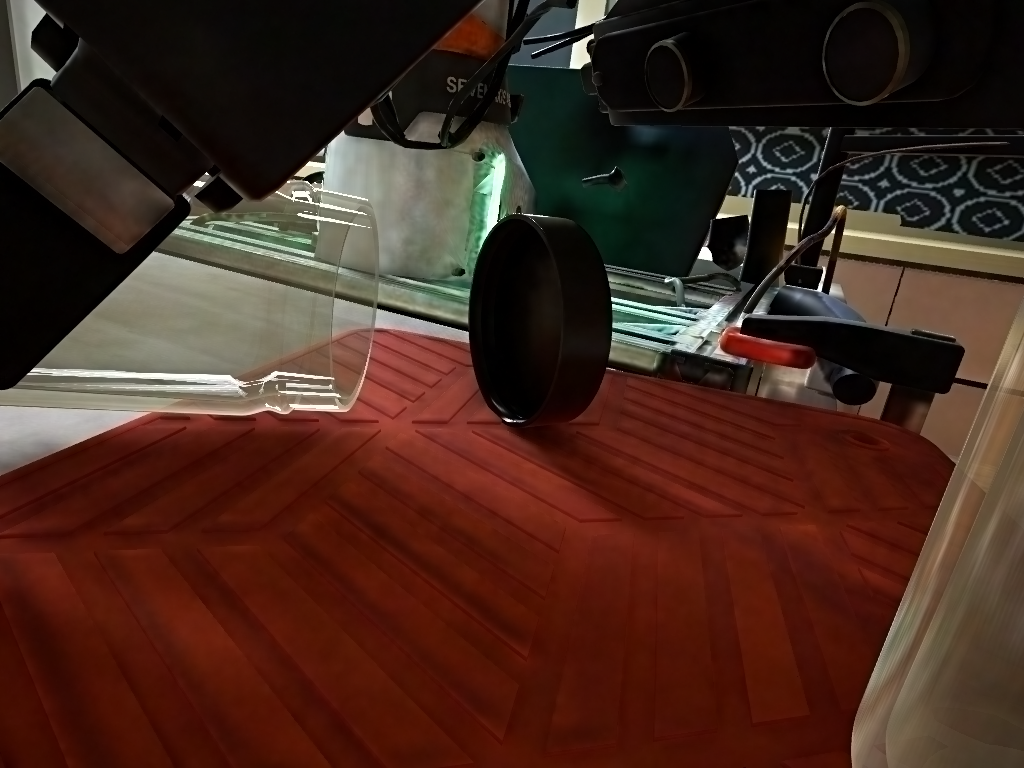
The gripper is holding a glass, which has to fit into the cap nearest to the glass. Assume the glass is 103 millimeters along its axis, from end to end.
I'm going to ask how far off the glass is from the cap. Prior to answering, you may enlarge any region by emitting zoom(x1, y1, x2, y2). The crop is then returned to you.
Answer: zoom(100, 0, 690, 590)
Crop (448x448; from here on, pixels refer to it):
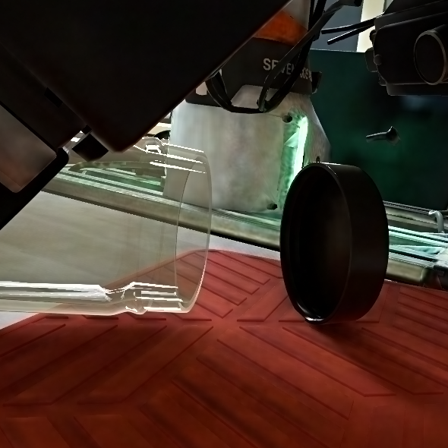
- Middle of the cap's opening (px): (310, 245)
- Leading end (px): (190, 232)
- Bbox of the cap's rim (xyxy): [280, 166, 350, 321]
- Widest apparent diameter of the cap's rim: 155 px
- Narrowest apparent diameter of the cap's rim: 70 px
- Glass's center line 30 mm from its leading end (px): (69, 217)
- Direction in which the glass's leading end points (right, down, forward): [0.89, 0.07, 0.46]
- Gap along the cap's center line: 37.3 mm
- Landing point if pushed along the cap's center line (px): (310, 233)
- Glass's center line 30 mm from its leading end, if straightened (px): (68, 231)
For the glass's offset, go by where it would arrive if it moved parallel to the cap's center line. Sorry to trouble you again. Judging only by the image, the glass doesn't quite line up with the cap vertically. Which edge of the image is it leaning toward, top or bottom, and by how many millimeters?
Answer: Top, 3.5 mm
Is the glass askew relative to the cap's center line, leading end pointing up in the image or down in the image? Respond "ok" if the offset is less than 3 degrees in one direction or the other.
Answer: Down
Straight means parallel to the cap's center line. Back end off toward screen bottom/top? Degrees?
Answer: Toward screen top, 7°
